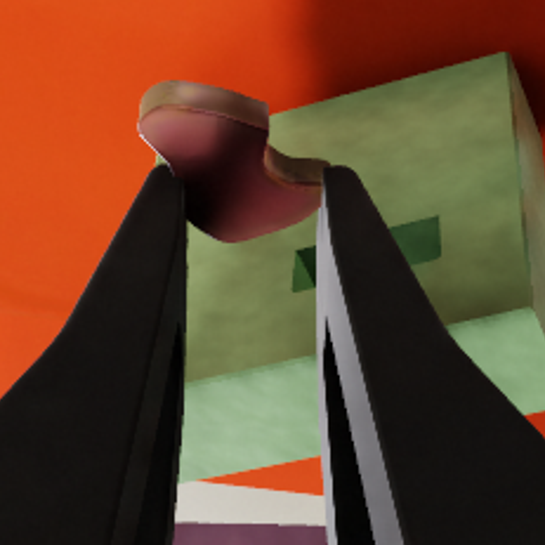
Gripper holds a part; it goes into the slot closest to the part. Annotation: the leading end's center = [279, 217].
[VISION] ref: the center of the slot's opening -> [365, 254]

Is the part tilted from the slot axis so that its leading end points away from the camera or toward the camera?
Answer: away
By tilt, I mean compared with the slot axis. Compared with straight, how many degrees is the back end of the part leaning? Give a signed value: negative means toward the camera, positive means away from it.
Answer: -7°
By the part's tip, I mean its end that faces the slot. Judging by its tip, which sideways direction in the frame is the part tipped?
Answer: Right
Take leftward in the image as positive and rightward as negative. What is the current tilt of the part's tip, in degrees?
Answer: -10°
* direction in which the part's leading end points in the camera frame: [0.49, 0.61, 0.63]
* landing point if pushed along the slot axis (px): [350, 351]
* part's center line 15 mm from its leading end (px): [202, 132]
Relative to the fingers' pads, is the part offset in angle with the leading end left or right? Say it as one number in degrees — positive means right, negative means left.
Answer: 31
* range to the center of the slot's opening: 16.9 cm
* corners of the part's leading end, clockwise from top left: [228, 222], [330, 184], [332, 212], [228, 250]
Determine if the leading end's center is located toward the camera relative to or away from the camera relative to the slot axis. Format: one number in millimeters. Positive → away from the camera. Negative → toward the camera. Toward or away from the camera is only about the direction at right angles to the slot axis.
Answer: -13.5
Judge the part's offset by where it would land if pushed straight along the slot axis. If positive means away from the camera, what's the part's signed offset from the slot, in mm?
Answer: -13.5 mm
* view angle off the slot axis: 50°
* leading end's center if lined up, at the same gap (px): [301, 123]
